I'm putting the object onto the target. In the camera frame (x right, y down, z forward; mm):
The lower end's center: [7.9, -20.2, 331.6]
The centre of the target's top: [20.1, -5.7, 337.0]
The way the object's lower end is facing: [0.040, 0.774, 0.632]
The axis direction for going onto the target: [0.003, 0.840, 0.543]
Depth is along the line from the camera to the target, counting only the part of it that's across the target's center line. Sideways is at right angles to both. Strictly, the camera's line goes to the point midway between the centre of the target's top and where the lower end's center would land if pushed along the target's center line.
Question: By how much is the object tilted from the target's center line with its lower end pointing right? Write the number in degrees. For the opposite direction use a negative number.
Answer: 2
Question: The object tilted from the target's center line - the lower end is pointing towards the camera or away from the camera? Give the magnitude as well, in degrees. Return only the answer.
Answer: 6 deg away
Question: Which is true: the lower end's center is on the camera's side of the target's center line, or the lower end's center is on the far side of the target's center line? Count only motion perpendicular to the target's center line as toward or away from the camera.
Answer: Far side
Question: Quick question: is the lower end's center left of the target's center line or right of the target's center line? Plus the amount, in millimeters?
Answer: 12.2 mm left
